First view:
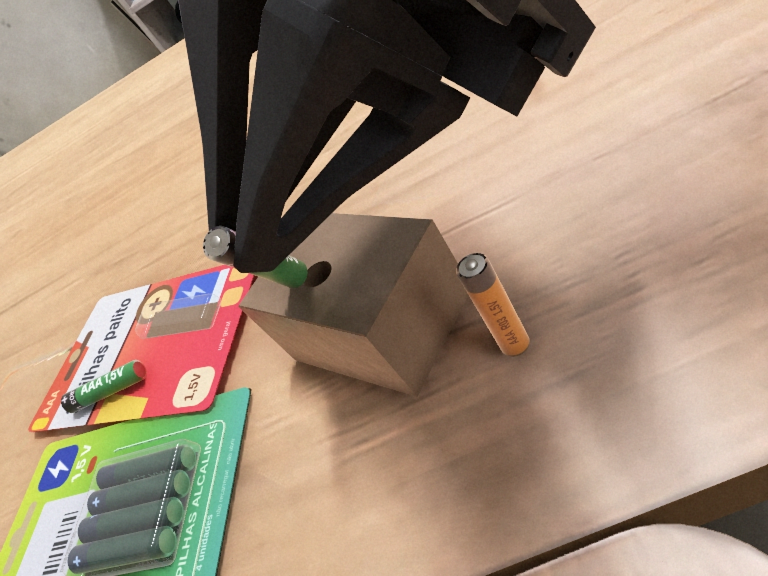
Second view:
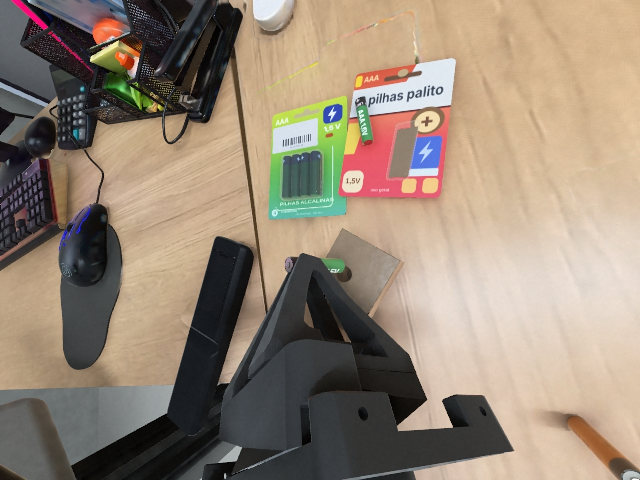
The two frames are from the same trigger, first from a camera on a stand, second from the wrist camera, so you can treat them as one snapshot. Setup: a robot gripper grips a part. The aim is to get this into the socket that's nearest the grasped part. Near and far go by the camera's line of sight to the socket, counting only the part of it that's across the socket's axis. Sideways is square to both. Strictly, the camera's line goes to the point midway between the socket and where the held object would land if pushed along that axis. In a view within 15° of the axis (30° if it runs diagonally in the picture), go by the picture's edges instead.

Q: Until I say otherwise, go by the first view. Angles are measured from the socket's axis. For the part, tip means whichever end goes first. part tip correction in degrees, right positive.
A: -14

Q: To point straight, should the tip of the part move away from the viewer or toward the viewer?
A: toward

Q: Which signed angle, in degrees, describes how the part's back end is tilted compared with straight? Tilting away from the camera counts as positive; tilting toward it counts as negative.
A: -24°
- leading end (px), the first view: (295, 274)
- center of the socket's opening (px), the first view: (317, 274)
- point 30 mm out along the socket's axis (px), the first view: (268, 217)
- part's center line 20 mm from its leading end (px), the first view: (263, 261)
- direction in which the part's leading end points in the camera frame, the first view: [0.38, 0.19, 0.90]
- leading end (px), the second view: (340, 265)
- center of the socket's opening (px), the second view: (344, 274)
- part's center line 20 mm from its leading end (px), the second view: (318, 265)
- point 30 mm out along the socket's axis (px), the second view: (329, 274)
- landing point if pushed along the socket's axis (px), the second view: (342, 266)
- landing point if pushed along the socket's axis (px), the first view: (302, 282)

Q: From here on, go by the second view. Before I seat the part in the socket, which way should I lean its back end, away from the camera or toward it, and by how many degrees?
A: Toward the camera, by 28 degrees.

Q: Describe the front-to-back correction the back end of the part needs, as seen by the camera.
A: Leaning toward the camera
